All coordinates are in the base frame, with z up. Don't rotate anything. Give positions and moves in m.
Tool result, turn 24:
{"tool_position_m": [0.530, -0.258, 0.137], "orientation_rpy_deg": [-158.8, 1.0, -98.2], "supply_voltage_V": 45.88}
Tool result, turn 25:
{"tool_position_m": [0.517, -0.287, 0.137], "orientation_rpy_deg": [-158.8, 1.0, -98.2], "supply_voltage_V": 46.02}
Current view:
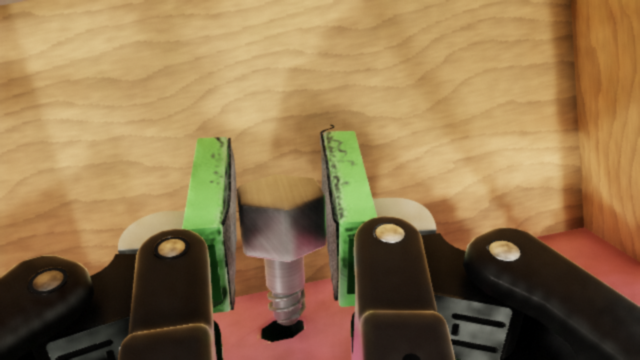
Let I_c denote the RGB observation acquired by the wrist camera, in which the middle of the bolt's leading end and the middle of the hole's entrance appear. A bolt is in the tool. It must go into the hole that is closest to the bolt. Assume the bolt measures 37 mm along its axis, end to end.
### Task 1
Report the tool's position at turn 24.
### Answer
[0.530, -0.258, 0.137]
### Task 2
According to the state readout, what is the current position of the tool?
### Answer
[0.517, -0.287, 0.137]
